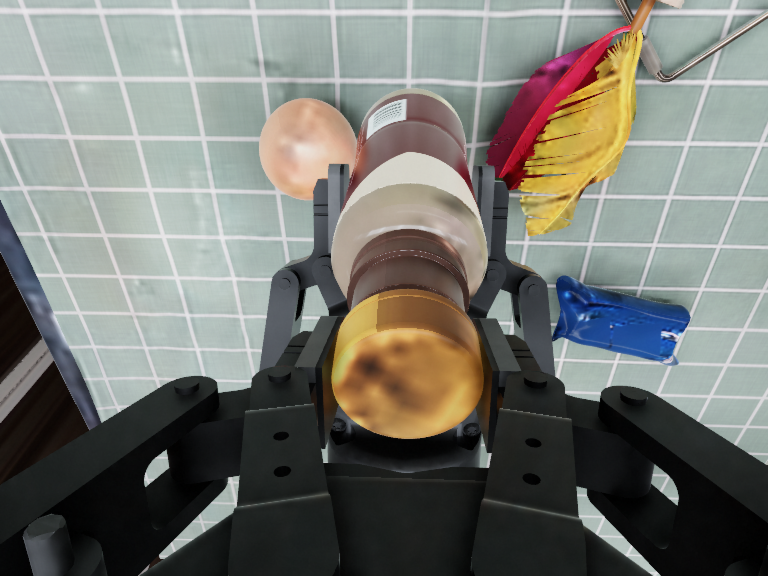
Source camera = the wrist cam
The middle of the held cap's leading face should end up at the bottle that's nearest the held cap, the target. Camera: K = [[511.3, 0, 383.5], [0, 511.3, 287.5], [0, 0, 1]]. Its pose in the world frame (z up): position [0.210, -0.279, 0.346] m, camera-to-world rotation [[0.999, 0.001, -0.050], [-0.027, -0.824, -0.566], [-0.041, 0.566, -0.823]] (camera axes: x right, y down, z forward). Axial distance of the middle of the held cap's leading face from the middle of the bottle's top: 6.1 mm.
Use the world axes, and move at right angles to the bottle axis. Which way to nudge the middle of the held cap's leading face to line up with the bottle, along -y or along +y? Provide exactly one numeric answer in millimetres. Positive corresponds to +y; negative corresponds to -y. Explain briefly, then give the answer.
Move right ≈ -0.1 mm, along [1.00, -0.01, 0.00]
Move farther from the camera ≈ -0.4 mm, along [-0.01, -1.00, 0.00]
y: -0.1 × -0.01 + -0.4 × -1.0 = 0.4 mm
So: 0.4
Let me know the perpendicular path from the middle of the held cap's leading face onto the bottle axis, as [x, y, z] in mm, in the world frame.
[-0.1, 0.4, 0.0]
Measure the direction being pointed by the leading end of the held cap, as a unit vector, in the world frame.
[0.00, -0.04, -1.00]
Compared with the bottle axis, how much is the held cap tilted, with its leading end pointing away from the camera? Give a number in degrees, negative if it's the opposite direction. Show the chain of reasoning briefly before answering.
If it were straight, the held cap would be seen about 41° from end-on
It's seen about 39° from end-on
Its back end leans 41 - 39 = 2° closer to the camera, so its leading end points farther from the camera
So: 2
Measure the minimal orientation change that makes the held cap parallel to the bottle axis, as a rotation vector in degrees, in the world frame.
[2, 0, 0]
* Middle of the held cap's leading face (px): (407, 348)
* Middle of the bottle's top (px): (407, 333)
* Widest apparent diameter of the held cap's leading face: 141 px
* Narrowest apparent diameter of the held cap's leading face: 111 px
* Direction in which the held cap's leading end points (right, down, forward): [0.04, -0.53, 0.85]
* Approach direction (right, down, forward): [0.04, -0.57, 0.82]
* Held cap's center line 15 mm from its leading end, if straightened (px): (407, 386)
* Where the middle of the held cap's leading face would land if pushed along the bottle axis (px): (407, 334)
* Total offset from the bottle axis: 0.4 mm
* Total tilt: 2°
